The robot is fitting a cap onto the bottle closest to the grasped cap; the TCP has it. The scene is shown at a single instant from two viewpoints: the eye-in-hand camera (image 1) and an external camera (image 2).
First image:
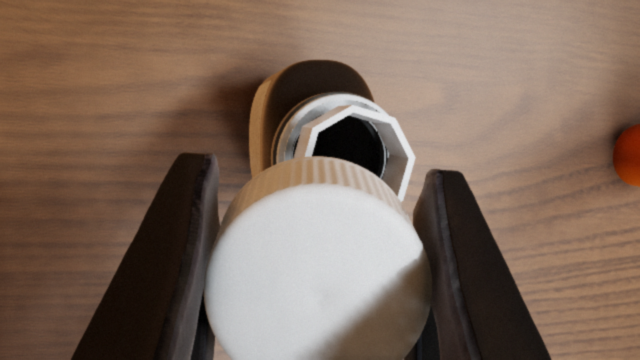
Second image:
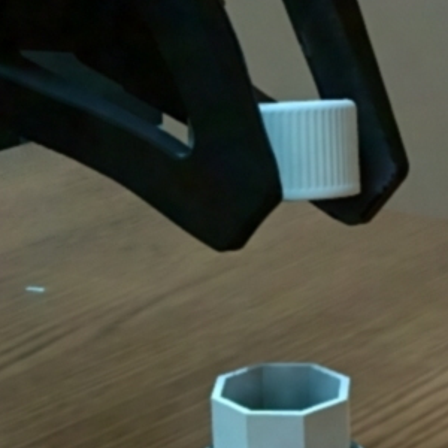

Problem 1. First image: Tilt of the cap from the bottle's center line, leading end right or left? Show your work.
Leading end at [316, 251]
10 mm back along its center line: [317, 278]
If it were straight, that would be at [330, 269]
The difference has a component of 12.2 px left
At about 7.3 px/mm, that's 12.2 / 7.3 = 1.7 mm
Its back end leans asin(1.7 / 10) = 10° that way, so its leading end points right
Final answer: right
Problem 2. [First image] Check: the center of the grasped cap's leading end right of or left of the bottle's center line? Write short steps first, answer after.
Leading end at [316, 251], bottle at [358, 165]
Gap along the axis ≈ 28.7 mm
Pushed straight on, it lands at [288, 217]
Its miss has a component of 70.0 px left
Scale that way ≈ 4.84 px/mm
Offset = 70.0 / 4.84 = 14.5 mm
Final answer: left
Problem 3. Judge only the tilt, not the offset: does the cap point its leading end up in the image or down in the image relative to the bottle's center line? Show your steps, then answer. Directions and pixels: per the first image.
Leading end at [316, 251]
10 mm back along its center line: [317, 278]
If it were straight, that would be at [330, 269]
The difference has a component of 8.6 px down in the image
At about 7.25 px/mm, that's 8.6 / 7.25 = 1.2 mm
Its back end leans asin(1.2 / 10) = 7° that way, so its leading end points up in the image
Final answer: up
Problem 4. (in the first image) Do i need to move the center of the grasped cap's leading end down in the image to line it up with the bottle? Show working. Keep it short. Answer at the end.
Leading end at [316, 251], bottle at [358, 165]
Gap along the axis ≈ 28.7 mm
Pushed straight on, it lands at [288, 217]
Its miss has a component of 50.6 px down in the image
Scale that way ≈ 4.89 px/mm
Offset = 50.6 / 4.89 = 10.3 mm
Final answer: no
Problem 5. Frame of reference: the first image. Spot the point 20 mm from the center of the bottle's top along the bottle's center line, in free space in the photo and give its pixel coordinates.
[390, 175]
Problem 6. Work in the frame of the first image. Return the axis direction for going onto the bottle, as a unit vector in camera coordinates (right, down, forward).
[-0.20, -0.12, 0.97]
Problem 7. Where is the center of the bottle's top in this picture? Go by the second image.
[280, 387]
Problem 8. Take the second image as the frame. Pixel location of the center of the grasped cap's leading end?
[273, 196]
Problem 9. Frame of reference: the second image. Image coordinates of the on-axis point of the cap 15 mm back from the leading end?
[271, 109]
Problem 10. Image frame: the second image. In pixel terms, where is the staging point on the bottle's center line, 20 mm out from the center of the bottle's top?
[277, 276]
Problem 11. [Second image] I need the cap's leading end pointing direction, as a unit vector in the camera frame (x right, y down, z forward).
[0.05, 0.98, 0.17]
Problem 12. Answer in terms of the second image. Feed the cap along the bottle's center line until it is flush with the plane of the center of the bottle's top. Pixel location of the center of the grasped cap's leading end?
[278, 350]
